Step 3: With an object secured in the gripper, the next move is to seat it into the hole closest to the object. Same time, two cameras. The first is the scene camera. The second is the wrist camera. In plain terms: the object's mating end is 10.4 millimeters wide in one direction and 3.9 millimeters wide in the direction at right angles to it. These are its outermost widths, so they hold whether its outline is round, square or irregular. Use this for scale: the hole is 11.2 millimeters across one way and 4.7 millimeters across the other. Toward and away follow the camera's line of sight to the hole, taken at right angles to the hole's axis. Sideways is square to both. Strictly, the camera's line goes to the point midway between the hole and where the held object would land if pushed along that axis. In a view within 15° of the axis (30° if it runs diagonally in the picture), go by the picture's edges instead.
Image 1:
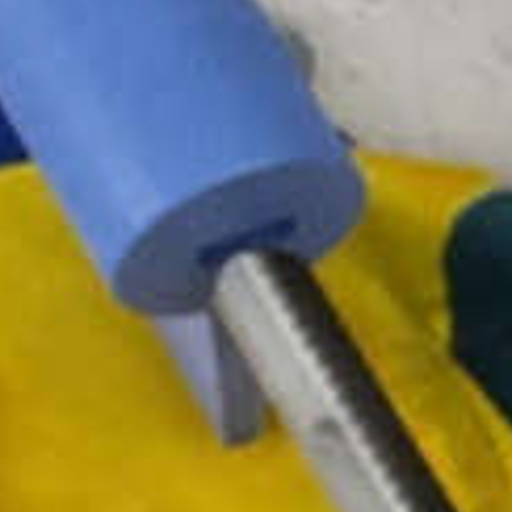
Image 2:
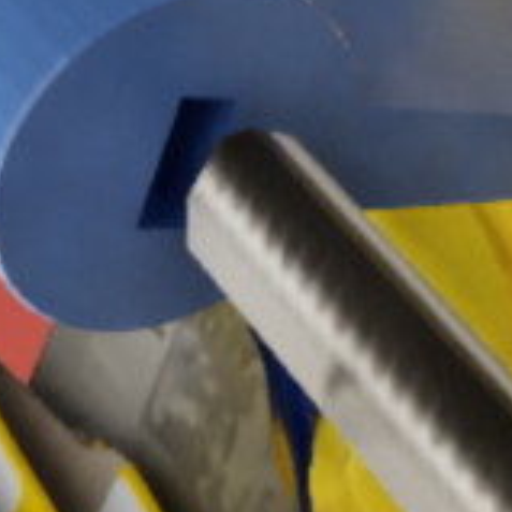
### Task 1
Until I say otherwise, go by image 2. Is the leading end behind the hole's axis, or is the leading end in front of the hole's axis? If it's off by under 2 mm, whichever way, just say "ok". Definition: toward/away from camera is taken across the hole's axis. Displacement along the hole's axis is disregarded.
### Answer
behind
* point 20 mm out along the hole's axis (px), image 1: (337, 392)
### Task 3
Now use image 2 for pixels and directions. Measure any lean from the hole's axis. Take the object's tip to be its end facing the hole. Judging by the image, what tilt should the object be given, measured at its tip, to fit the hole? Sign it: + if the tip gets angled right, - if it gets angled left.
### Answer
-2°
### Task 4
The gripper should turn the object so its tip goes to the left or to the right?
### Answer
So the tip goes to the left.
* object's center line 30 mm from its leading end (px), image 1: (379, 481)
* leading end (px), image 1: (248, 262)
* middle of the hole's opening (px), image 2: (185, 164)
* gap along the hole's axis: 0.8 mm
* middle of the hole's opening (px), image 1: (247, 242)
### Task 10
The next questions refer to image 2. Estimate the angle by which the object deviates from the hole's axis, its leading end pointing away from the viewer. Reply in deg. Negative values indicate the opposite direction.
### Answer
2
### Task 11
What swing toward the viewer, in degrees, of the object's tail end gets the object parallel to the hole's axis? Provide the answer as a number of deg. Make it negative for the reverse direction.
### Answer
-2
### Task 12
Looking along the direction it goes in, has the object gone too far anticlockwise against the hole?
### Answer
No
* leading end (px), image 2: (224, 173)
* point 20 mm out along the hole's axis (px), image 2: (331, 314)
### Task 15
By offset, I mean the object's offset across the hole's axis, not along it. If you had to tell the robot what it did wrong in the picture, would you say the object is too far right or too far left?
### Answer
I'd say it's too far right.
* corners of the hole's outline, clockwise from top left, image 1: (197, 249), (294, 214), (293, 235), (198, 269)
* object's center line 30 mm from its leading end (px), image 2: (433, 412)
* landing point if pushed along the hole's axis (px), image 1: (244, 256)
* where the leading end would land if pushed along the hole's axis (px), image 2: (218, 167)
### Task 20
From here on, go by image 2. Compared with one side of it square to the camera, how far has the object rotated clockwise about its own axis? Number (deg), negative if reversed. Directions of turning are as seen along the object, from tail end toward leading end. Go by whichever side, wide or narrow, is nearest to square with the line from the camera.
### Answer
-30
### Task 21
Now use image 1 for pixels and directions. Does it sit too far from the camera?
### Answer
Yes.
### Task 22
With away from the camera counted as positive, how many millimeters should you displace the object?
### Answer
-2.8 mm
